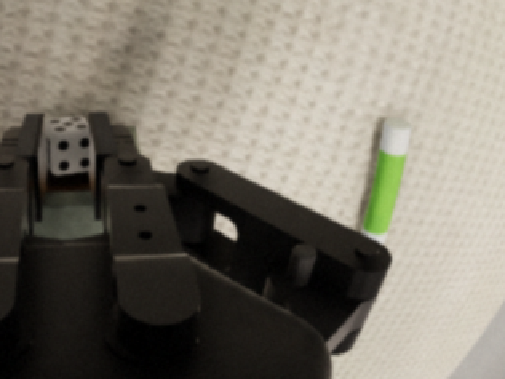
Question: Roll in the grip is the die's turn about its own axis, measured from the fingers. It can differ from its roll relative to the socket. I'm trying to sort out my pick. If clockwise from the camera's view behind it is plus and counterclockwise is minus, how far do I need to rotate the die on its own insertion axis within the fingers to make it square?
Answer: 14°

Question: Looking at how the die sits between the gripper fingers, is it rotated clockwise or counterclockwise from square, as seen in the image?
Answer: Counterclockwise

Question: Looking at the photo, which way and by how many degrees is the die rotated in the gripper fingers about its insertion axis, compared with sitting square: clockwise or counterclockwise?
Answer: counterclockwise, 14°

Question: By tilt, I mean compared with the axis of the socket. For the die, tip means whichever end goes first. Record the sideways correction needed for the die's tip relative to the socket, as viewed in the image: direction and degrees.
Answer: Right, 4°

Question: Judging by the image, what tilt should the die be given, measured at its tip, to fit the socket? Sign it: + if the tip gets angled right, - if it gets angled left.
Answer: 4°

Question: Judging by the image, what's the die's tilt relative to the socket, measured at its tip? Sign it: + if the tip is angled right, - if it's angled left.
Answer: -4°

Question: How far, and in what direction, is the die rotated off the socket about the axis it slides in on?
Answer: 18 degrees counterclockwise

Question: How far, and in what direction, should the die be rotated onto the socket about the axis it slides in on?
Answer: 18 degrees clockwise

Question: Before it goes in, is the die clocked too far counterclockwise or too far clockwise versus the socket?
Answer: counterclockwise
